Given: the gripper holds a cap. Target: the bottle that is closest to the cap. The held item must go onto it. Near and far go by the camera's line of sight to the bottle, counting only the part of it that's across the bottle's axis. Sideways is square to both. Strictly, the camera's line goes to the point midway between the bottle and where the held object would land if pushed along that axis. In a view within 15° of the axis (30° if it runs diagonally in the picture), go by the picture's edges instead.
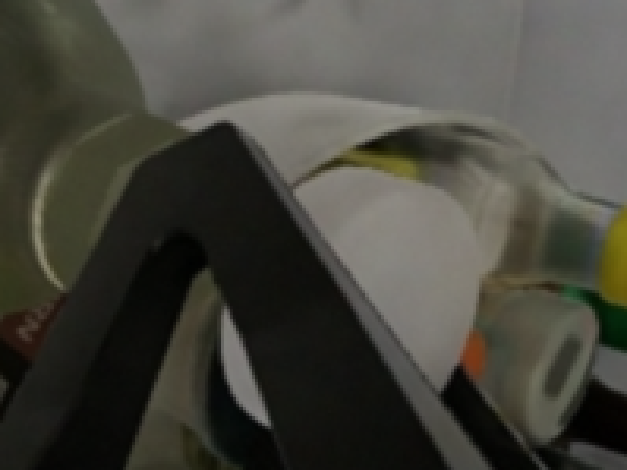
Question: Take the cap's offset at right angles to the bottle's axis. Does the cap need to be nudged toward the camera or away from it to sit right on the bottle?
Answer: Toward it
